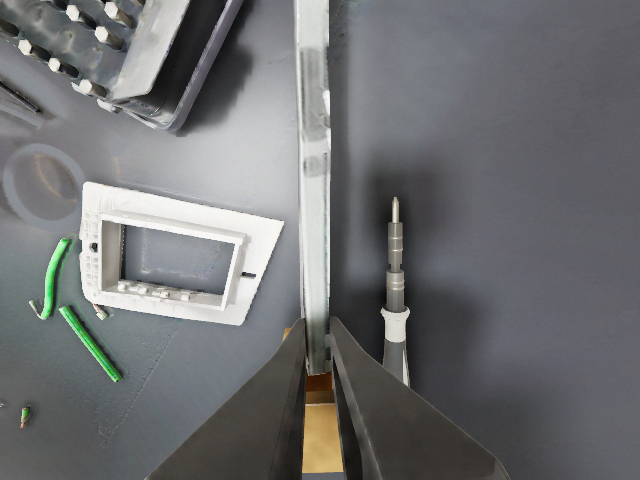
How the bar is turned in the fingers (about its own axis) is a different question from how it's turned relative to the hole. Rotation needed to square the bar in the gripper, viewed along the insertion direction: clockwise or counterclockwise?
Clockwise
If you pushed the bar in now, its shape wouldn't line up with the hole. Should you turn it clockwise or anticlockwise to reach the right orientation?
Turn it clockwise.
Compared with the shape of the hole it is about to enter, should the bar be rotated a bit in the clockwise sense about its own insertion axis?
Yes
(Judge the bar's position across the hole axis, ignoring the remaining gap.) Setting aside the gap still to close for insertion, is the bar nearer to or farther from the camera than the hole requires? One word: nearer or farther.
farther
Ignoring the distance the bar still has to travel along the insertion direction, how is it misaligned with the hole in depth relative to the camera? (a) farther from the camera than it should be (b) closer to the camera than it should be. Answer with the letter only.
a
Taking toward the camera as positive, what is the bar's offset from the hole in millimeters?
-4.3 mm
